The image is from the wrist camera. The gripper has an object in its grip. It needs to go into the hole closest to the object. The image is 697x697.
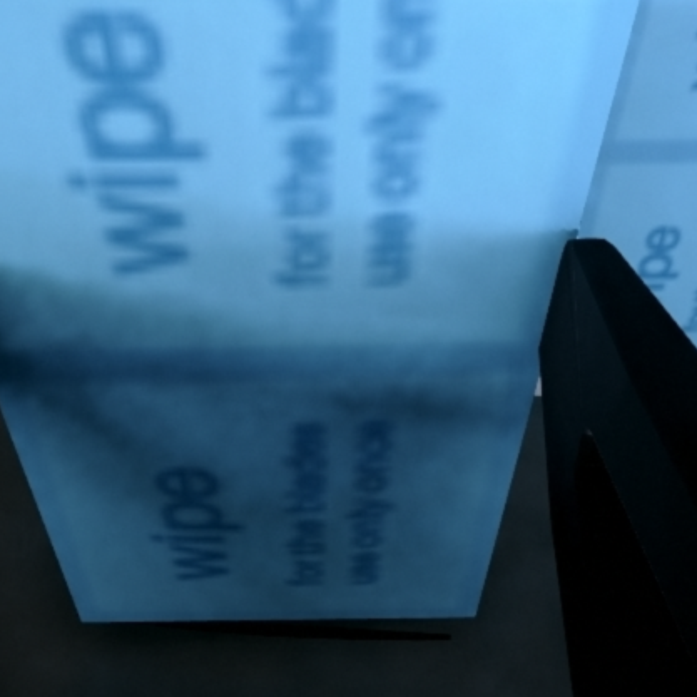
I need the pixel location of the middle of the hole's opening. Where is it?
(267, 629)
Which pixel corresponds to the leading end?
(277, 618)
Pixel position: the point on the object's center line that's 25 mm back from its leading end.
(271, 518)
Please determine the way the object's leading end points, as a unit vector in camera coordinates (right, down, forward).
[0.04, 0.64, 0.77]
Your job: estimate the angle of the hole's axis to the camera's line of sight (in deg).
26.1
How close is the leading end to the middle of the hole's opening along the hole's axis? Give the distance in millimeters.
7.6 mm
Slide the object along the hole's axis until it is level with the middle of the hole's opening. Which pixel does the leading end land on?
(269, 643)
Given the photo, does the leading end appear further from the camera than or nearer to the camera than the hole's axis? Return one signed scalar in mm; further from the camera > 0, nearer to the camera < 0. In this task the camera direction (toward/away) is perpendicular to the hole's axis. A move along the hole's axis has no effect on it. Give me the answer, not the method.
-1.8
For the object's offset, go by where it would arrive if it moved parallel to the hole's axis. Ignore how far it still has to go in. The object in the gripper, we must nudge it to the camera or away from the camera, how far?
Away from the camera, 1.8 mm.
